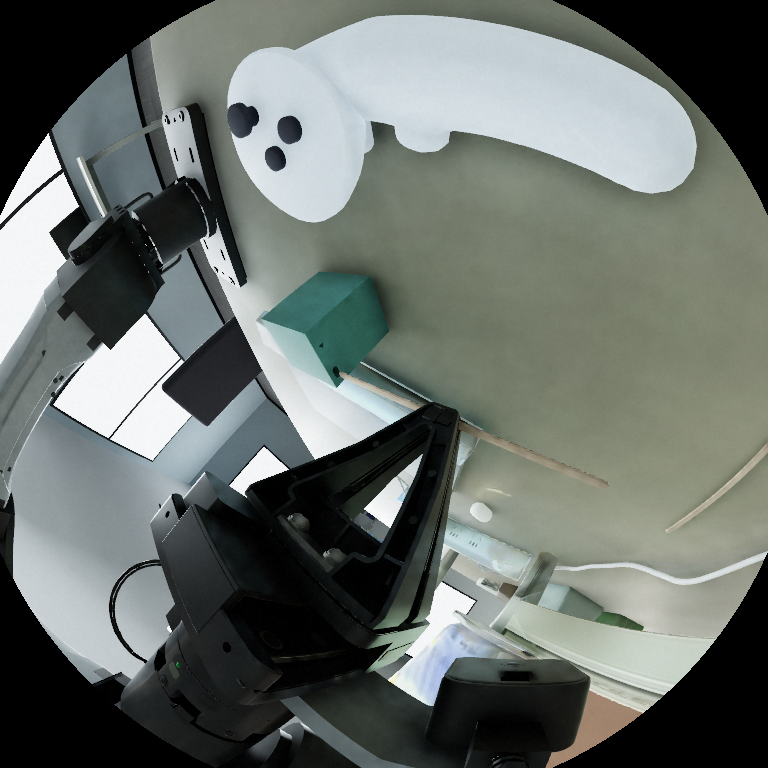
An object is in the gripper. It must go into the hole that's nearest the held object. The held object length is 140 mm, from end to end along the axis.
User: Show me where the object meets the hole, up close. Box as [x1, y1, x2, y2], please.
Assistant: [300, 340, 400, 440]
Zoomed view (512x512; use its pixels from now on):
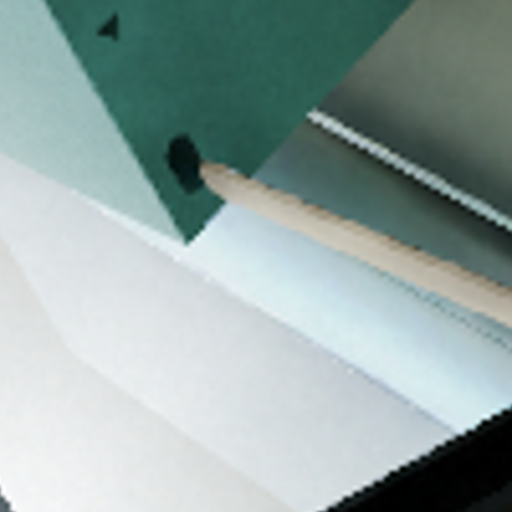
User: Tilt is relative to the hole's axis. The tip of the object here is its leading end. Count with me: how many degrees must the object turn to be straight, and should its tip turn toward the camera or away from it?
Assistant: 7 degrees, toward the camera.
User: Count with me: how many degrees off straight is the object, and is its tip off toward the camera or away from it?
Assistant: 7 degrees, away from the camera.
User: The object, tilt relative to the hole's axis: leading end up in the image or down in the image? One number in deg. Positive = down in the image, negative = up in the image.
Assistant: 0
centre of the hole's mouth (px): (186,164)
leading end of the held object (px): (205,174)
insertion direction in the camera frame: [-0.77, -0.32, 0.56]
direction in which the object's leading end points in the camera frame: [-0.71, -0.28, 0.65]
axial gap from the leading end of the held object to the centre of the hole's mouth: 3.1 mm
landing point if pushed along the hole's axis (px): (186,166)
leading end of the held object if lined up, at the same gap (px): (205,172)
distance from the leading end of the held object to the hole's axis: 0.2 mm
